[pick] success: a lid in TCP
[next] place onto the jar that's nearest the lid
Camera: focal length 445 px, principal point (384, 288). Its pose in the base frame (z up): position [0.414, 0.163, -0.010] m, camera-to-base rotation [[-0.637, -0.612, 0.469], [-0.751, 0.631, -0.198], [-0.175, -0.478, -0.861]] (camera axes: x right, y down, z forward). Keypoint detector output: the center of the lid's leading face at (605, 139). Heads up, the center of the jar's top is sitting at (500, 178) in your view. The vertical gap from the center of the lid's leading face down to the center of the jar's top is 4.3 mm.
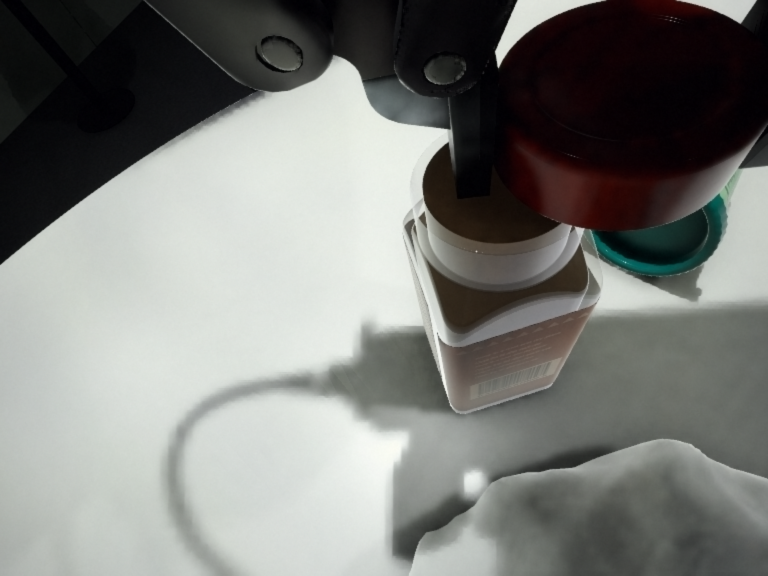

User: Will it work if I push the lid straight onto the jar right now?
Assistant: Not yet. Shift the lid 18.6 mm left and 9.1 mm toward the camera. Then push it straight on.
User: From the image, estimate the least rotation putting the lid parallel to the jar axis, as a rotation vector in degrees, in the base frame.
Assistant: [1, 0, 0]
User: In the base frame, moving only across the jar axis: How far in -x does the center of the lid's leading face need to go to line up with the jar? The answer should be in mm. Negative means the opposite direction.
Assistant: -11.1
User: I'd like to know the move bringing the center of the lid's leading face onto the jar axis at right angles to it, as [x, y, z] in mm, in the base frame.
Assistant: [11.1, 17.4, 0.0]
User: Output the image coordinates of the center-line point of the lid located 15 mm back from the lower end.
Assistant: (627, 73)
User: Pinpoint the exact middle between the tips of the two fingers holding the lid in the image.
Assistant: (591, 151)
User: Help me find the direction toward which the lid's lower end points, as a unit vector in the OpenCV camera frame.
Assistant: [0.19, 0.46, 0.87]
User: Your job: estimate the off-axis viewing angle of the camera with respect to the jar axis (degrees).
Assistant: 42°
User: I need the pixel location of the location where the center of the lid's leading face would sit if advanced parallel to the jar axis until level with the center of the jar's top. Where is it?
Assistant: (600, 156)
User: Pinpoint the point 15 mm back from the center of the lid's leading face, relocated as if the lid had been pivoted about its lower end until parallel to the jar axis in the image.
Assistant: (628, 71)
